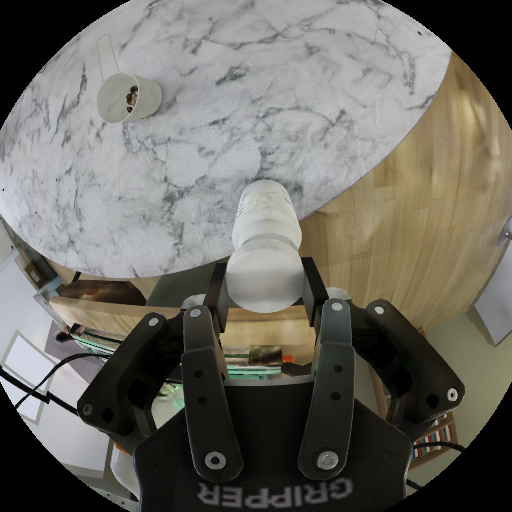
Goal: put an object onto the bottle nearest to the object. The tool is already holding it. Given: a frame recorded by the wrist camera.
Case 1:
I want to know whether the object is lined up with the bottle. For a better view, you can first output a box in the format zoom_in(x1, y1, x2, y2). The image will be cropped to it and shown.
zoom_in(210, 200, 350, 340)
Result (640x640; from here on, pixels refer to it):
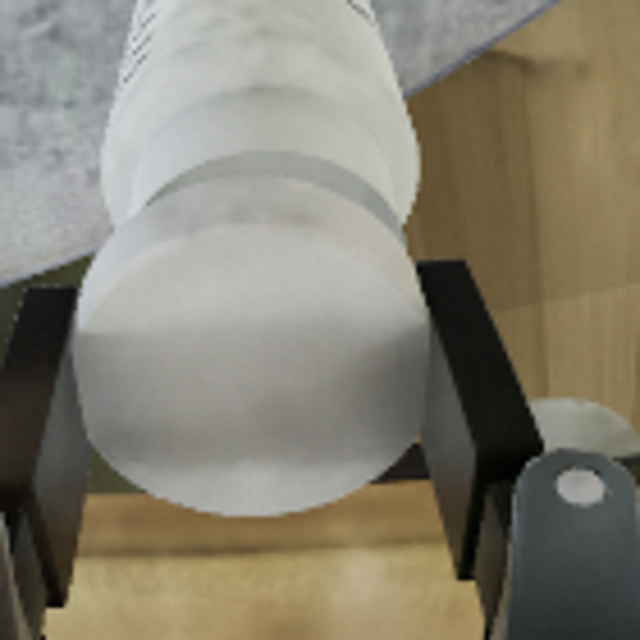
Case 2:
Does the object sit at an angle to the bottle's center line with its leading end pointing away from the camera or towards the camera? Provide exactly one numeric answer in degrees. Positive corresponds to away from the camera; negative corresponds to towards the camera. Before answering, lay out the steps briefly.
Leading end at (251, 331)
10 mm back along its center line: (252, 378)
If it were straight, that would be at (252, 386)
The difference has a component of 7.2 px towards the camera
At about 5.42 px/mm, that's 7.2 / 5.42 = 1.3 mm
Its rear end leans asin(1.3 / 10) = 7° that way, so its leading end points away from the camera
Answer: 7
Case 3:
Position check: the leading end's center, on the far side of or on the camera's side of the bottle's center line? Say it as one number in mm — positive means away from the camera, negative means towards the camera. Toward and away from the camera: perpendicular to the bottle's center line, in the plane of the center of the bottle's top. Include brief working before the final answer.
Leading end at (251, 331), bottle at (265, 271)
Gap along the axis ≈ 10.6 mm
Pushed straight on, it lands at (250, 280)
Its miss has a component of 8.8 px away from the camera
Scale that way ≈ 5.36 px/mm
Offset = 8.8 / 5.36 = 1.6 mm
Answer: 1.6
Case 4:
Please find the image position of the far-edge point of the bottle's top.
(268, 371)
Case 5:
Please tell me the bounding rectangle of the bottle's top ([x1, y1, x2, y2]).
[124, 151, 407, 369]
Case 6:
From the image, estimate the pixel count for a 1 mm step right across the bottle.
7.0
